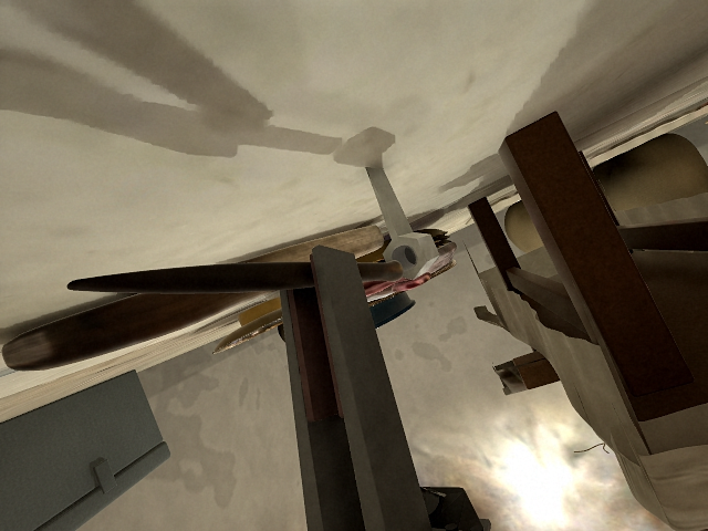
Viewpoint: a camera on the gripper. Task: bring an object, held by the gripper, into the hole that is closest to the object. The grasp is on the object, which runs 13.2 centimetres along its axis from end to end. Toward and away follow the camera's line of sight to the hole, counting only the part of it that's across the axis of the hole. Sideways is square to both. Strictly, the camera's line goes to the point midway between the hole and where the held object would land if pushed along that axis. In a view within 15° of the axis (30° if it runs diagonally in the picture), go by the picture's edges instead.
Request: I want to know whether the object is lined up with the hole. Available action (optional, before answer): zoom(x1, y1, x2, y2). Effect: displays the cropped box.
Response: zoom(350, 190, 470, 310)
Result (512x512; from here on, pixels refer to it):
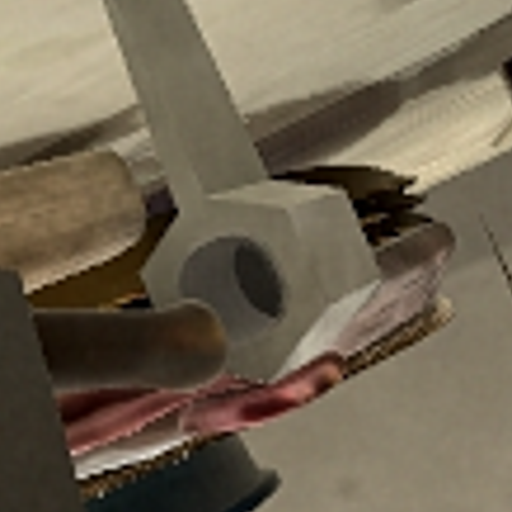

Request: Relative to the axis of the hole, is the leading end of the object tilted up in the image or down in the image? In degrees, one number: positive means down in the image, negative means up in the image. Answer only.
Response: 11

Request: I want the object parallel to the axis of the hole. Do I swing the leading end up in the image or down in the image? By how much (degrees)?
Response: up, 11 degrees

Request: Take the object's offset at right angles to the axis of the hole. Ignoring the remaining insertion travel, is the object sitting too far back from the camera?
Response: Yes.

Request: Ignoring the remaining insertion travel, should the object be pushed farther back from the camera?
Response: No.

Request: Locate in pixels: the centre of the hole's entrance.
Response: (229, 289)

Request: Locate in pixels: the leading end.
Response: (192, 346)

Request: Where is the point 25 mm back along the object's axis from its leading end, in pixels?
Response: (83, 351)

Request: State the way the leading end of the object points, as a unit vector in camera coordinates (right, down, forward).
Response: [0.59, -0.01, 0.80]

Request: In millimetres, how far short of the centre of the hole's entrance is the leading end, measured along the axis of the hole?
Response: 7.5 mm

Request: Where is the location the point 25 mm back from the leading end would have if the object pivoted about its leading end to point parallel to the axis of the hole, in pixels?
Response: (98, 391)

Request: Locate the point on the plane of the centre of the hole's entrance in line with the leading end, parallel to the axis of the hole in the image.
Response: (216, 334)

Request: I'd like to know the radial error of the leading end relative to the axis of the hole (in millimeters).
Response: 6.4 mm
